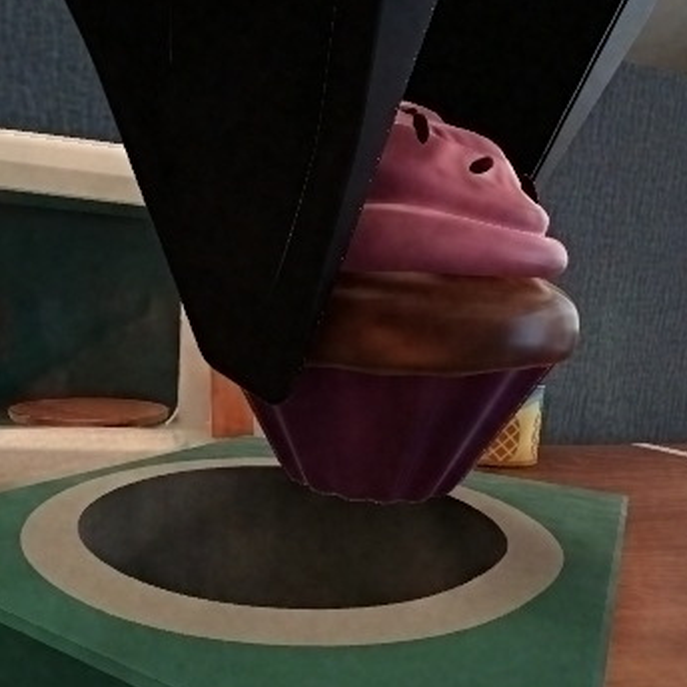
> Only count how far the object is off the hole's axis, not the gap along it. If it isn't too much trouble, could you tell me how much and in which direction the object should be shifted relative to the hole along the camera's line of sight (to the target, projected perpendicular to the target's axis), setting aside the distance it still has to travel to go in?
11 mm toward the camera
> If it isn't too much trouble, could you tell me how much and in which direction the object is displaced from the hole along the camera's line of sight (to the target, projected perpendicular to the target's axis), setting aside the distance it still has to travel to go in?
11 mm away from the camera
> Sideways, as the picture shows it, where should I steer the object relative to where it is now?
Further left
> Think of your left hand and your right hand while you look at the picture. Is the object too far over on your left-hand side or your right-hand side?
It's too far over on the right-hand side.
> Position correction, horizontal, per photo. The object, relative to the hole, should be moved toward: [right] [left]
Left
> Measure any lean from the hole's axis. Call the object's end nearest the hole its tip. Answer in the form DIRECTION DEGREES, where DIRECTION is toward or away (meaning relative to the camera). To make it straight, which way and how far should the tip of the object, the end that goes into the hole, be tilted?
toward 4
